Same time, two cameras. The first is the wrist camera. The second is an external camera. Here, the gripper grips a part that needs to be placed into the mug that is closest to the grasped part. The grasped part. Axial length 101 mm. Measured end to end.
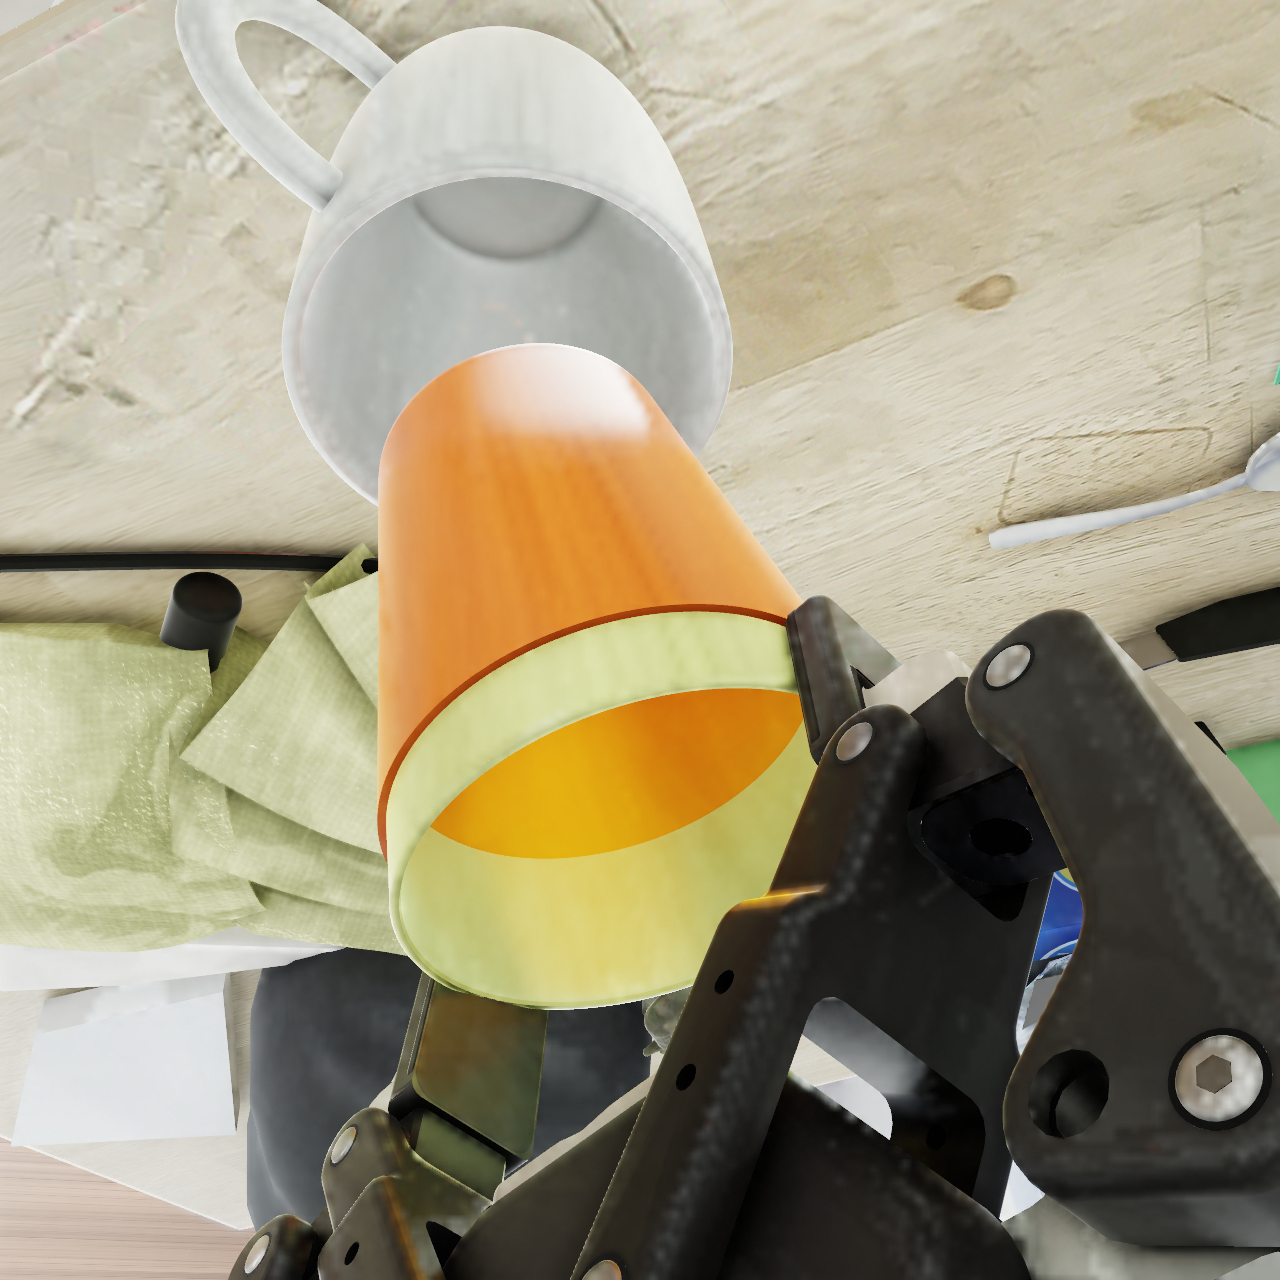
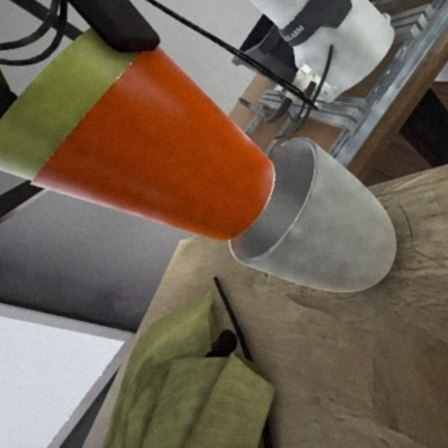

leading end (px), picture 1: [524, 468]
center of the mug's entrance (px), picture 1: [512, 380]
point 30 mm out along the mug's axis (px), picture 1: [515, 470]
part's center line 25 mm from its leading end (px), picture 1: [549, 543]
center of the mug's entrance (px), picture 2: [268, 193]
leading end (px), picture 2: [241, 196]
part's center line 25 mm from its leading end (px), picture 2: [210, 176]
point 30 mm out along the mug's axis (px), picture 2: [231, 172]
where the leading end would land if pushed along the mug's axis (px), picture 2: [262, 207]
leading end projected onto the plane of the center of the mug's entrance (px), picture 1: [522, 419]

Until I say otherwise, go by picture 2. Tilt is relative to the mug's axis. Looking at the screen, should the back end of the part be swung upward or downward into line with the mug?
downward

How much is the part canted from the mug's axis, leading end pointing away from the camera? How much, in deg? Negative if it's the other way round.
9.5

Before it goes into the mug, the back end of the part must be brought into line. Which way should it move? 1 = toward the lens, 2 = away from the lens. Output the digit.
2

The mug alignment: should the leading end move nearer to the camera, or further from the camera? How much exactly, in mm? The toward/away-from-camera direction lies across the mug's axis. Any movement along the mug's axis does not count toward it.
2.2 mm further

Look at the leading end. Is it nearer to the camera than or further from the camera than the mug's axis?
nearer

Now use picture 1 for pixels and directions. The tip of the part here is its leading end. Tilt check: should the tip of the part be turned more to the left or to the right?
right

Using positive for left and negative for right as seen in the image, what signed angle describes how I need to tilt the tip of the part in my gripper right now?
-9.6°
